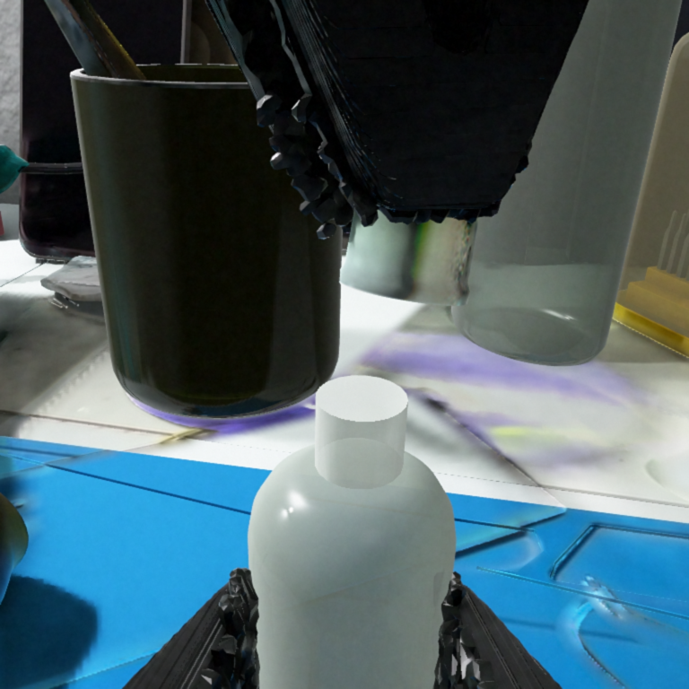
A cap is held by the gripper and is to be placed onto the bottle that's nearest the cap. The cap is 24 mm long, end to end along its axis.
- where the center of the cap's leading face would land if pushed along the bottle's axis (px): [397, 384]
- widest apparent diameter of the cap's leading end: 131 px
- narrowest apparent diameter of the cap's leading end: 16 px
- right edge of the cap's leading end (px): [468, 302]
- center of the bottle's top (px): [361, 396]

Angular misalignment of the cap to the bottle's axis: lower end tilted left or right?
left

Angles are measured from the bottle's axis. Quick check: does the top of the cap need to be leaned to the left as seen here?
Yes.
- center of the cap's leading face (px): [403, 291]

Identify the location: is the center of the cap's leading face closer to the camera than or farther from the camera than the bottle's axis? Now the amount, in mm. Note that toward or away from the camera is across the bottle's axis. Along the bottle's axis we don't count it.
3.5 mm farther

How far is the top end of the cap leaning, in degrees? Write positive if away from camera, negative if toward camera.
+13.6°
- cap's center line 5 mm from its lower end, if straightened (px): [405, 249]
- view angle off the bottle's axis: 60.4°
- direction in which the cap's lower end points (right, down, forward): [-0.15, 0.97, 0.21]
